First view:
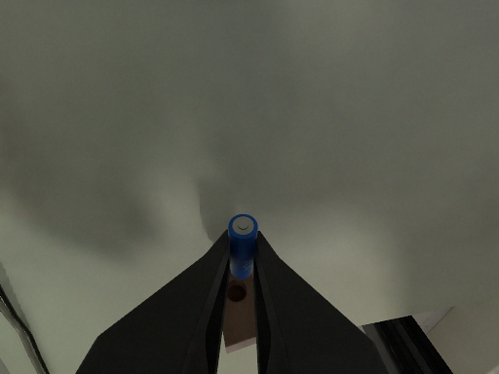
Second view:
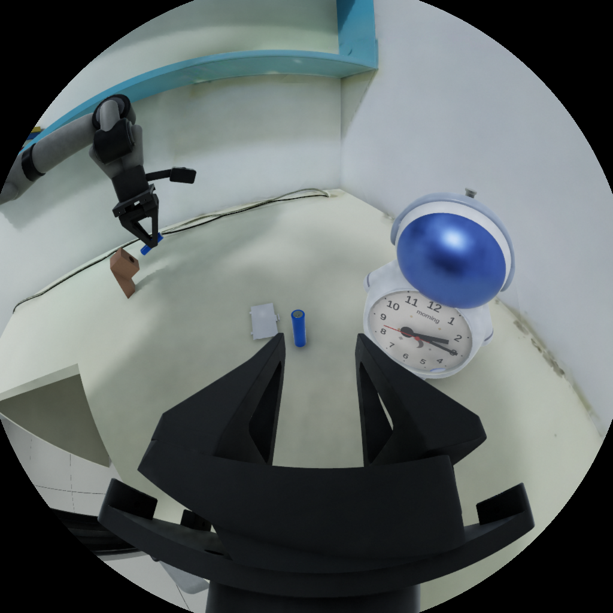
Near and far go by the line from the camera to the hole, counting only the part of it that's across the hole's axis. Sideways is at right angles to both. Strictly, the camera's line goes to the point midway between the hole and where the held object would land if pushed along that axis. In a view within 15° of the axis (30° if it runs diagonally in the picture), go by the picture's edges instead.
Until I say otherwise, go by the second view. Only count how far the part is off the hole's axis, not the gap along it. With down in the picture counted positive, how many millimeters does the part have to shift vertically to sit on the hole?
-5.6 mm
